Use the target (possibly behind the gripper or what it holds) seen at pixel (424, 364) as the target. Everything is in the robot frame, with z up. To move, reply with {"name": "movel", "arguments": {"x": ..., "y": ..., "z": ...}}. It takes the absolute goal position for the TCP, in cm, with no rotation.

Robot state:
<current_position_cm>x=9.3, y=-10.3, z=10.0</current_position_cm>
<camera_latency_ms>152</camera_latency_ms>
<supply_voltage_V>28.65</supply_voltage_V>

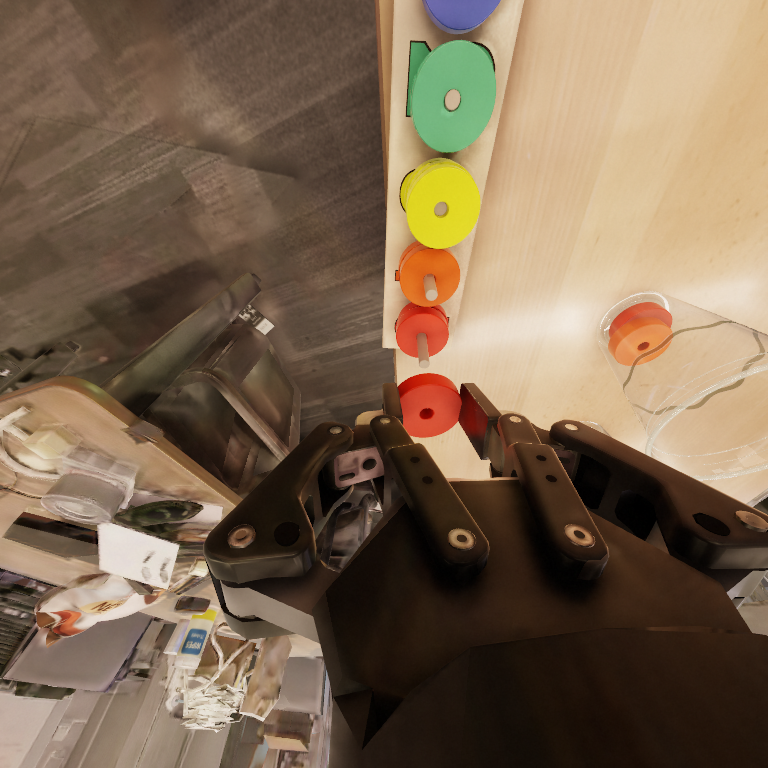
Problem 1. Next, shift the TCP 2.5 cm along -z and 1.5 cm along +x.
{"name": "movel", "arguments": {"x": 10.8, "y": -10.3, "z": 7.5}}
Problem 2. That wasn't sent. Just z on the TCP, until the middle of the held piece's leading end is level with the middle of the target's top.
{"name": "movel", "arguments": {"x": 9.3, "y": -10.3, "z": 6.7}}
